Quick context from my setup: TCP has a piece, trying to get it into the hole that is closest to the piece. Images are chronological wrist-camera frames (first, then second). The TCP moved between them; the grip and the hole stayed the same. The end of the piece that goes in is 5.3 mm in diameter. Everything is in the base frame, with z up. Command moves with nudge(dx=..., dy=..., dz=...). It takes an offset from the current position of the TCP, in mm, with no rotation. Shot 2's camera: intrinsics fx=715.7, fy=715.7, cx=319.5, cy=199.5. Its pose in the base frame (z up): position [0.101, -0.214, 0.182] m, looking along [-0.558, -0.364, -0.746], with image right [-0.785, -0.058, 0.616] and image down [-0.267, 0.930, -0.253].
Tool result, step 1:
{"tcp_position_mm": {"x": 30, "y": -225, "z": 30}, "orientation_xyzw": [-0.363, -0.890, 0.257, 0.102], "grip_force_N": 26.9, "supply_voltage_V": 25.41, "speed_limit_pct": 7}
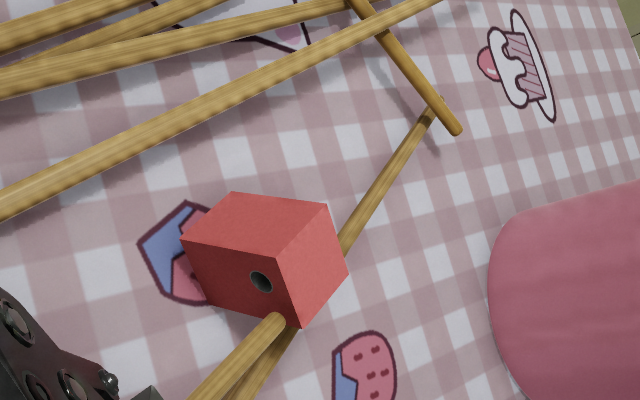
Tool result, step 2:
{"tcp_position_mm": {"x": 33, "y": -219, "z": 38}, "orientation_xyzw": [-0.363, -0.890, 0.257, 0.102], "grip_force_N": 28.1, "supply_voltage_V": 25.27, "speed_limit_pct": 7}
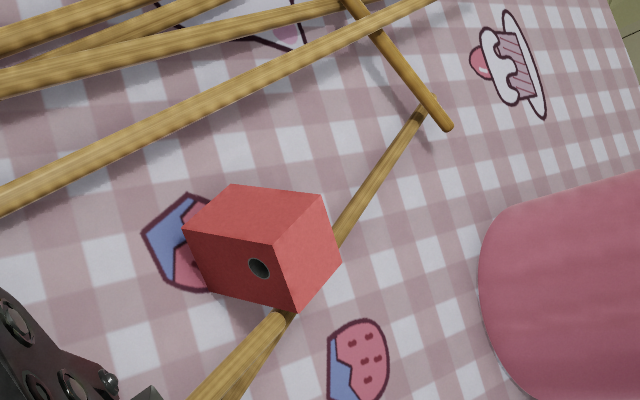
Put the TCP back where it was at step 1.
nudge(dx=-3, dy=-6, dz=-8)
